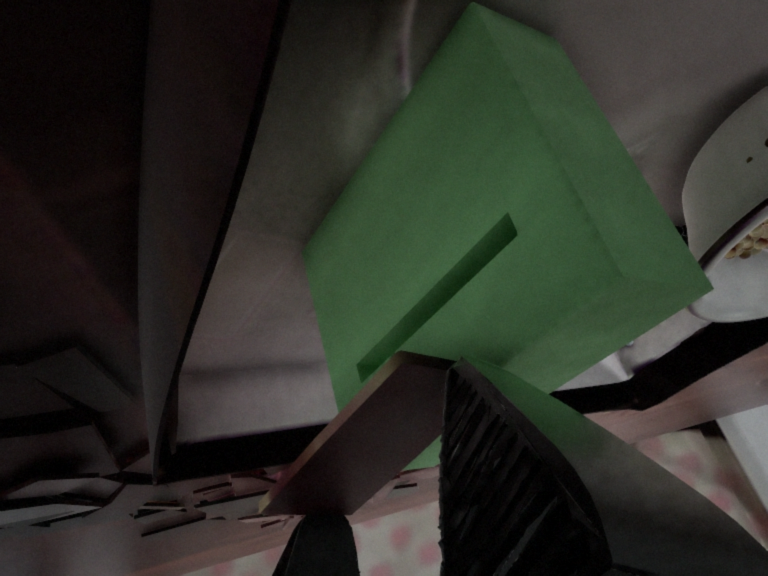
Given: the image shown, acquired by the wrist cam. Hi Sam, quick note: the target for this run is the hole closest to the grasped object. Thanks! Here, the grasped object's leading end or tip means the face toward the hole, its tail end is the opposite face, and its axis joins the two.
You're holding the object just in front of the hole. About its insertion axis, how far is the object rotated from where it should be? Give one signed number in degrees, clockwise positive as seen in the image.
-7°

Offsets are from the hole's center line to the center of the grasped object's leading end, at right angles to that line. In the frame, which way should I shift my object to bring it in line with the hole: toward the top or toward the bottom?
top

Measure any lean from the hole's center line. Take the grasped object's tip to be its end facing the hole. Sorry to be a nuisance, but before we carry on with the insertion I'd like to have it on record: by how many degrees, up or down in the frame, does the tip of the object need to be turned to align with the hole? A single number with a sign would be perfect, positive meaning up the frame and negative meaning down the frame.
+8°

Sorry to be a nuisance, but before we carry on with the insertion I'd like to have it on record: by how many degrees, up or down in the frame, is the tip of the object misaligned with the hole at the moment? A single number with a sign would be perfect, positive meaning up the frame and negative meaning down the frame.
-8°

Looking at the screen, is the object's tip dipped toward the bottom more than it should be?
Yes
